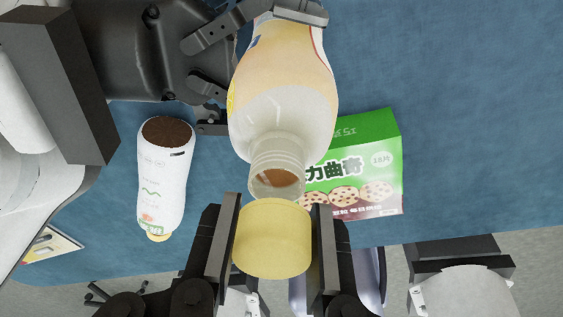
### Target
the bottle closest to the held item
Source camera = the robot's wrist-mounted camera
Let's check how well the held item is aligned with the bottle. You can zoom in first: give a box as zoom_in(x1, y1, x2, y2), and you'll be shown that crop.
zoom_in(210, 170, 350, 310)
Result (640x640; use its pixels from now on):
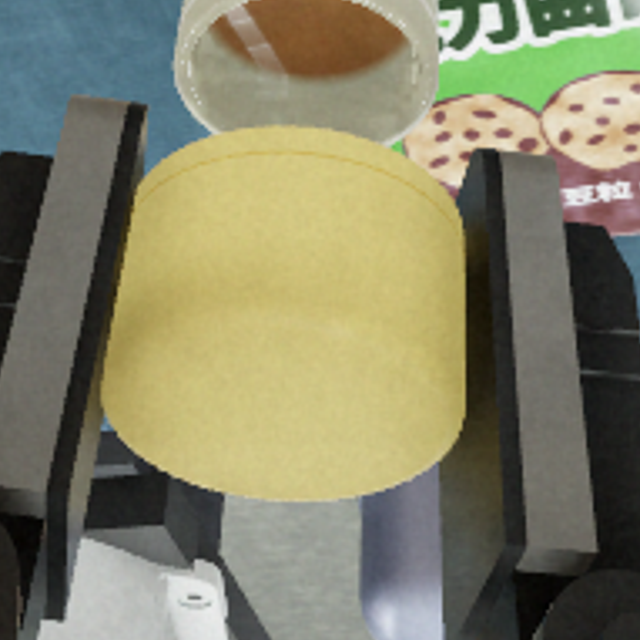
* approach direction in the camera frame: [0.04, -0.68, 0.73]
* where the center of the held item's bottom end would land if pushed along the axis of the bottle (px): x=303, y=112
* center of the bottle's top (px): x=305, y=78
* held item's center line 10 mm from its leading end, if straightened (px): x=289, y=328
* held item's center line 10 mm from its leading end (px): x=288, y=328
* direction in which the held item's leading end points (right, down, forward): [0.05, -0.68, 0.73]
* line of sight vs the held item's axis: 54 degrees
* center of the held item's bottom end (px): x=295, y=232
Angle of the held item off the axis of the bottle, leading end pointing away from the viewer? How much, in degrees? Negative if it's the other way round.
0
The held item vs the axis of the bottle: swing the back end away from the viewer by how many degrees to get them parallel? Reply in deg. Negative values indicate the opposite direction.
0
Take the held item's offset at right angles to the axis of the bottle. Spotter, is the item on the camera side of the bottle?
No
